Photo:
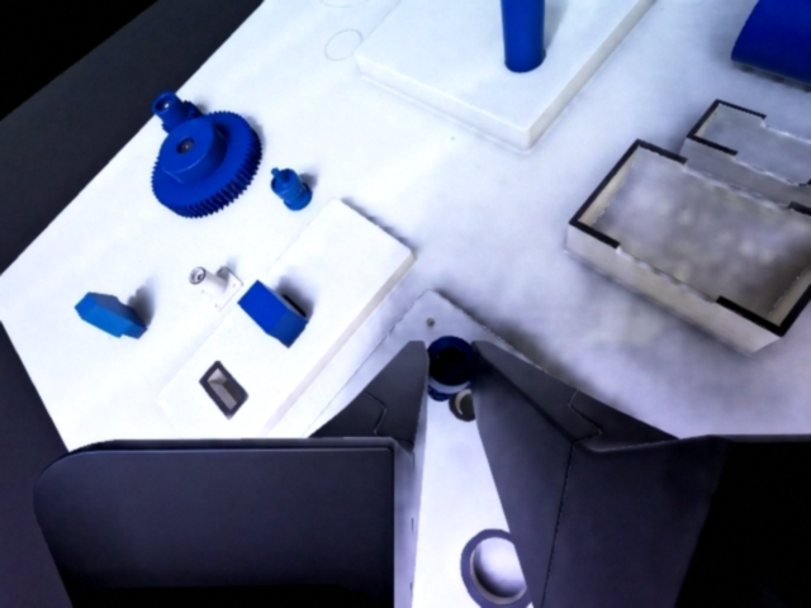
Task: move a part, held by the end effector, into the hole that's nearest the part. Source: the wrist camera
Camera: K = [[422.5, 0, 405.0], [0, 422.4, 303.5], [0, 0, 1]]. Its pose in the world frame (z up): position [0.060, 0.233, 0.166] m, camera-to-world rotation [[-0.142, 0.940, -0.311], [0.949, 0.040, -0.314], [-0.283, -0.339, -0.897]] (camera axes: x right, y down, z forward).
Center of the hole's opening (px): (467, 402)
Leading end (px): (439, 388)
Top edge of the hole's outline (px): (467, 388)
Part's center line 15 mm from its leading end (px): (444, 376)
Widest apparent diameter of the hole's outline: 27 px
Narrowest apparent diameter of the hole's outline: 26 px
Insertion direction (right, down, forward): [0.28, 0.34, 0.90]
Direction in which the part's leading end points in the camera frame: [-0.01, 0.40, 0.91]
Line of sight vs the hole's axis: 11 degrees
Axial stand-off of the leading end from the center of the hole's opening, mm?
Hard to tell when looking along the axis: about 10 to 25 mm. A side view would settle it.
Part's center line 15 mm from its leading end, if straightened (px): (427, 379)
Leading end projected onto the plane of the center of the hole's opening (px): (451, 397)
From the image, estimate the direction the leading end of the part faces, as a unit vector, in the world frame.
[0.10, -0.28, -0.95]
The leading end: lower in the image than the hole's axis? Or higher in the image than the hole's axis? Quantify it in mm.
2 mm higher
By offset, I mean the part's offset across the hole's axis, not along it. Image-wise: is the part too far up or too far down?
Too far up
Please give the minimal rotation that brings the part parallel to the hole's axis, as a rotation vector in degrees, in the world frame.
[16, 6, 0]
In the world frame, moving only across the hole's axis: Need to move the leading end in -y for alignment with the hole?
No
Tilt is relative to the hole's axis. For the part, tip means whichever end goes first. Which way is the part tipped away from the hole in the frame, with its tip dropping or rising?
dropping
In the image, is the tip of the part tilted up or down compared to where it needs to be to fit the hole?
down
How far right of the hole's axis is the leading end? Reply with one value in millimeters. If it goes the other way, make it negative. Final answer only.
-6
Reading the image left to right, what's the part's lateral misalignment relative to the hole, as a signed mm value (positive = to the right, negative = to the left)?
-6 mm
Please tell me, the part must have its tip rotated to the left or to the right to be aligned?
To the right.
